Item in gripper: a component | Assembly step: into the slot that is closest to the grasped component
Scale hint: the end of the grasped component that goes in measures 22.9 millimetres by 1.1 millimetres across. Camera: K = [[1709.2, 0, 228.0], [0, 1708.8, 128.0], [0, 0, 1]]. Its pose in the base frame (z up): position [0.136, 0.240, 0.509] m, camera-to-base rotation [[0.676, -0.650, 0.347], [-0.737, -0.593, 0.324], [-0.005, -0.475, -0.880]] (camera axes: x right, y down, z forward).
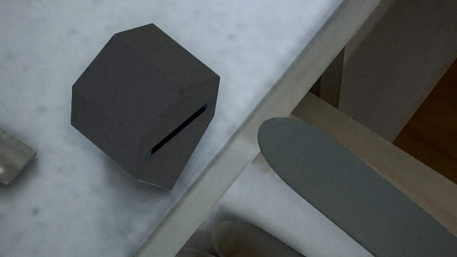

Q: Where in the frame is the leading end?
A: (263, 122)
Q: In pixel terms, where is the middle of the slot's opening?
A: (179, 128)
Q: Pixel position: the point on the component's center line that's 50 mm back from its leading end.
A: (384, 221)
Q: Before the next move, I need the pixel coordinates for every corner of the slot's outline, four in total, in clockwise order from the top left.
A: (151, 149), (207, 102), (206, 109), (150, 155)
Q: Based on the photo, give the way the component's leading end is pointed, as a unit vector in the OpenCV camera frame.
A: [-0.73, -0.60, 0.32]
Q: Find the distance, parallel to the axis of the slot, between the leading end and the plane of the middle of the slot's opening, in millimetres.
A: 18.5 mm
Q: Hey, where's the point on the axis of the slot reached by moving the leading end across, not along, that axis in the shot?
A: (222, 164)
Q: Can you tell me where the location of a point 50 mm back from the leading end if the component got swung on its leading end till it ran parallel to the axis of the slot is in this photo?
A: (385, 219)
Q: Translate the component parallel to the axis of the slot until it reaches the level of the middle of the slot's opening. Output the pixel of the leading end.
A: (219, 88)
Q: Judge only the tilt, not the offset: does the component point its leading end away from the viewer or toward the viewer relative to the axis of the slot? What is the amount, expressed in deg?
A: 0 degrees
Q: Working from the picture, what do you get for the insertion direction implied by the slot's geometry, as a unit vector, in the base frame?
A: [0.00, 1.00, 0.00]
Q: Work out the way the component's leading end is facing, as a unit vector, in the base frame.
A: [0.01, 1.00, 0.01]
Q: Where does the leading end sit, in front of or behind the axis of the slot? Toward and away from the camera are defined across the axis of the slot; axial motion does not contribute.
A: behind
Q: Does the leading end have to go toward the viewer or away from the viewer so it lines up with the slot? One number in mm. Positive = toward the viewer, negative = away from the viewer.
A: 5.5
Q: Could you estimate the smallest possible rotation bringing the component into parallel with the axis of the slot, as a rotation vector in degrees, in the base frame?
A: [-1, 0, 0]
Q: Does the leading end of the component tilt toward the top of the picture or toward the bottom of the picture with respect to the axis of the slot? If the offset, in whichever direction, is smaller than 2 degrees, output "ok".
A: ok
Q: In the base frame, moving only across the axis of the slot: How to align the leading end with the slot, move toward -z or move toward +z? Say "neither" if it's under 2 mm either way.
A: neither
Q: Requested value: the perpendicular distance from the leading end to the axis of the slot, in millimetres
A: 18.9 mm
